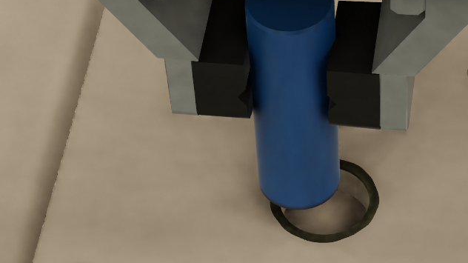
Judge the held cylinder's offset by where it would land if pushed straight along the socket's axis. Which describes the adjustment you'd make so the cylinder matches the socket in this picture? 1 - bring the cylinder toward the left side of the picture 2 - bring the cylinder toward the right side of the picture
2
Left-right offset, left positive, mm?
5 mm
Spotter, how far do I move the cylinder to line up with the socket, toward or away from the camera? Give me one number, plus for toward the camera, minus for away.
-1 mm
